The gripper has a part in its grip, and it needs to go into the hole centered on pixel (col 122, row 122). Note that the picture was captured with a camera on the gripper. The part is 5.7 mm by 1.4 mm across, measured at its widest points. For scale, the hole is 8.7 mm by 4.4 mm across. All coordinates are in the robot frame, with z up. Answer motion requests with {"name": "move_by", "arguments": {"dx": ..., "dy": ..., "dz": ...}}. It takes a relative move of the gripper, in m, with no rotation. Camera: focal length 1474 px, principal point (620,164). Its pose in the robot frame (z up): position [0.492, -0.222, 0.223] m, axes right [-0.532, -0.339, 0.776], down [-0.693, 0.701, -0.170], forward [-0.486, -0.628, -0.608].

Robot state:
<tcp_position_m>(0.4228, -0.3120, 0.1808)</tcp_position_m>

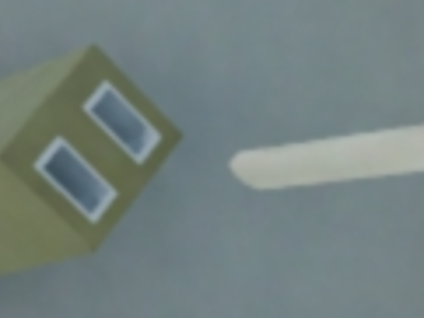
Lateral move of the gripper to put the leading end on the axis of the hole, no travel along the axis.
{"name": "move_by", "arguments": {"dx": 0.0137, "dy": 0.0020, "dz": 0.0000}}
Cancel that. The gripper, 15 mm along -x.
{"name": "move_by", "arguments": {"dx": -0.0150, "dy": 0.0000, "dz": 0.0000}}
